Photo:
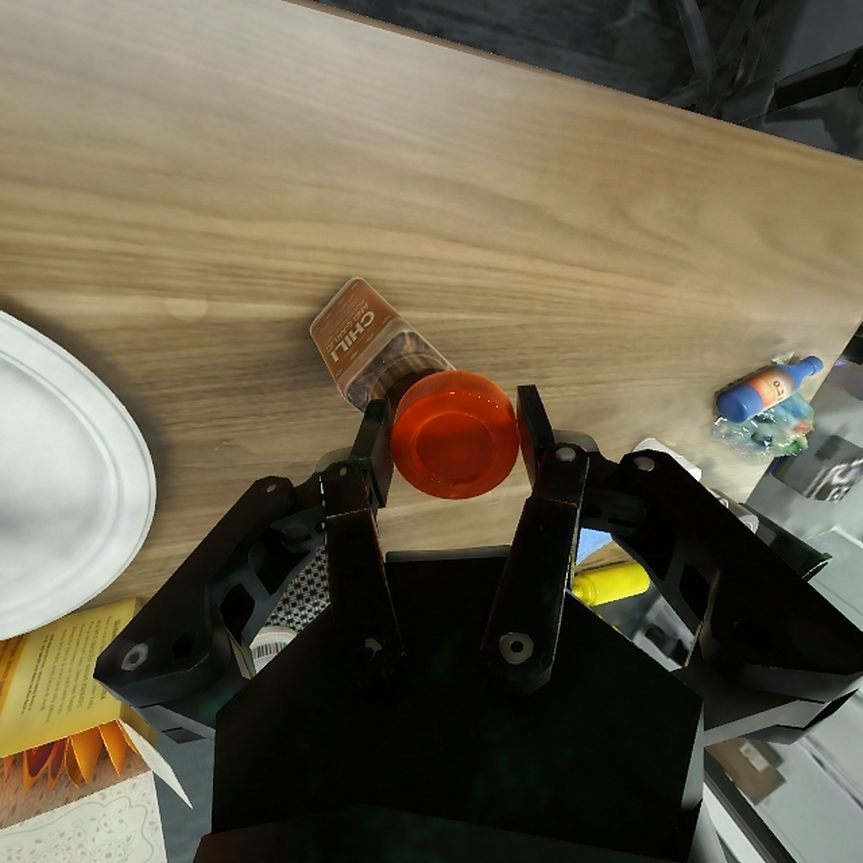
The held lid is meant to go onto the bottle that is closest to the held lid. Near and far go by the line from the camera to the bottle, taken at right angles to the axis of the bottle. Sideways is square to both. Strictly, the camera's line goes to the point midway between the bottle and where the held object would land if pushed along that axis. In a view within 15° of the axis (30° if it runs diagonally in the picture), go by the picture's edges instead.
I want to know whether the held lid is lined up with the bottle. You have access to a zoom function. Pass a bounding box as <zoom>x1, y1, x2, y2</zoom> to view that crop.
<zoom>300, 290, 560, 550</zoom>
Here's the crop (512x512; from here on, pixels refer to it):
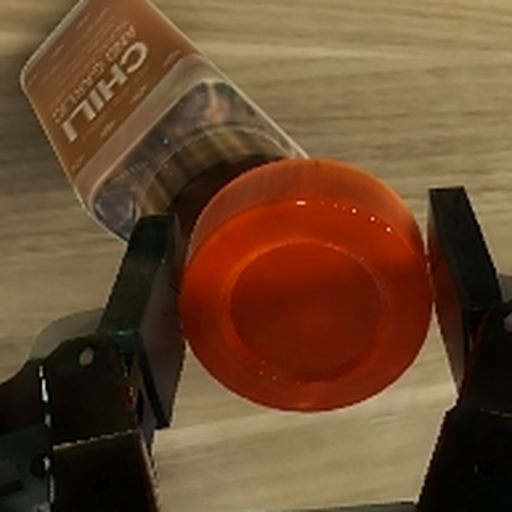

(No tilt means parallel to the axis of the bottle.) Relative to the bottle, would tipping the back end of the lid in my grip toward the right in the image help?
Yes

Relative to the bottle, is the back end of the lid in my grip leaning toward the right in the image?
No

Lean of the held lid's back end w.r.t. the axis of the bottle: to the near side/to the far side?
Near side
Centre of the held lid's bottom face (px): [306, 268]
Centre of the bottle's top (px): [241, 236]
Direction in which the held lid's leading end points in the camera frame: [0.07, -0.50, 0.87]
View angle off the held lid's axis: 29 deg
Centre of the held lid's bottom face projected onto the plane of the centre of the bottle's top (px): [260, 214]
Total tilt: 27 deg
